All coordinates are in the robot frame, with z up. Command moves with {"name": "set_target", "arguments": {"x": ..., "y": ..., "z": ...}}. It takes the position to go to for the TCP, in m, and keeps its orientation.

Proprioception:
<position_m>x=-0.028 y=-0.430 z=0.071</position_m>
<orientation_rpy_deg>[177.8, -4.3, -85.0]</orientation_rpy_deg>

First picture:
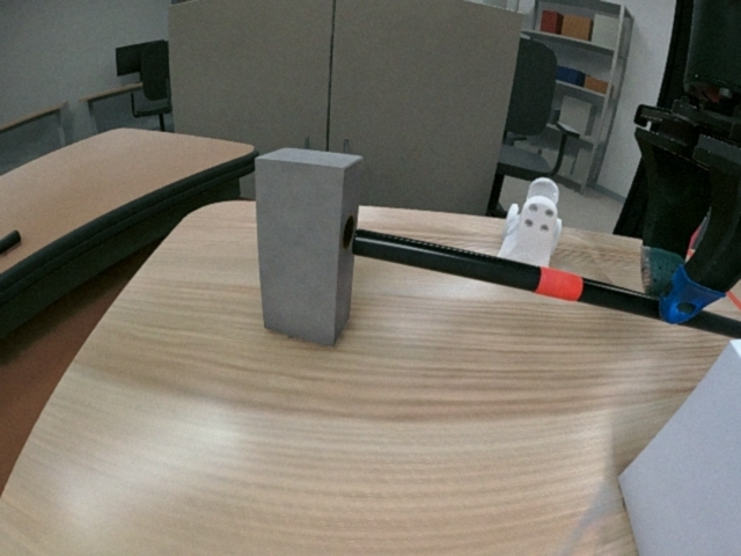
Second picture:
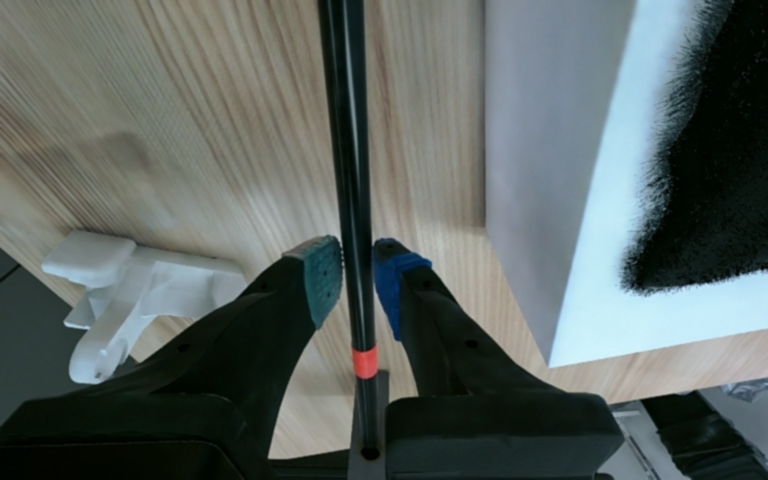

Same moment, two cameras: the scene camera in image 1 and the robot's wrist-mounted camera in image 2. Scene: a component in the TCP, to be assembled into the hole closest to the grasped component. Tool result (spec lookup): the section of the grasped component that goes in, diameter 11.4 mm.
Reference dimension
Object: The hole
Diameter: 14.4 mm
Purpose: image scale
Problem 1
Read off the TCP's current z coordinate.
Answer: 0.071 m
